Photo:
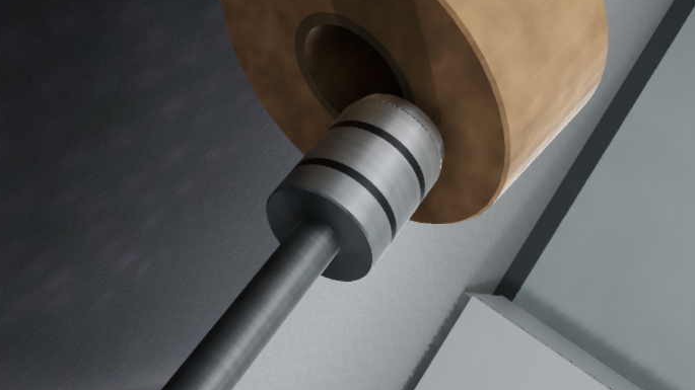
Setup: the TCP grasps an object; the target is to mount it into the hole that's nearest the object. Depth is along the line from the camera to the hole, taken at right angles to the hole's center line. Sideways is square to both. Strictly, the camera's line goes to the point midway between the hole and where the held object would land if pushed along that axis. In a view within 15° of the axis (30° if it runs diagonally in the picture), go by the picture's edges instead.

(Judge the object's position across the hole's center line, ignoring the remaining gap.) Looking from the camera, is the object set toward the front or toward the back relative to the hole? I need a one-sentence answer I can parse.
It is set toward the front.
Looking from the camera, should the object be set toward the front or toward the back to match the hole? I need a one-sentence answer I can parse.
It should be set toward the back.
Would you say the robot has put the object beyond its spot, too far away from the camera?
No
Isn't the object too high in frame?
No
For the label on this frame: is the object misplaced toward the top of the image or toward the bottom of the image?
Bottom
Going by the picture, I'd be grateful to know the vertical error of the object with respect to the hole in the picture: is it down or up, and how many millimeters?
Down, 11 mm
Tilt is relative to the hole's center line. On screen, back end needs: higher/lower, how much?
Higher, 7°
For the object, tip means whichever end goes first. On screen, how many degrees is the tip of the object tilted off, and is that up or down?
7°, up
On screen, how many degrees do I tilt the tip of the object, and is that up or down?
7°, down
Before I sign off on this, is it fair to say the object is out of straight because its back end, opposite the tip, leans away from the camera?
No
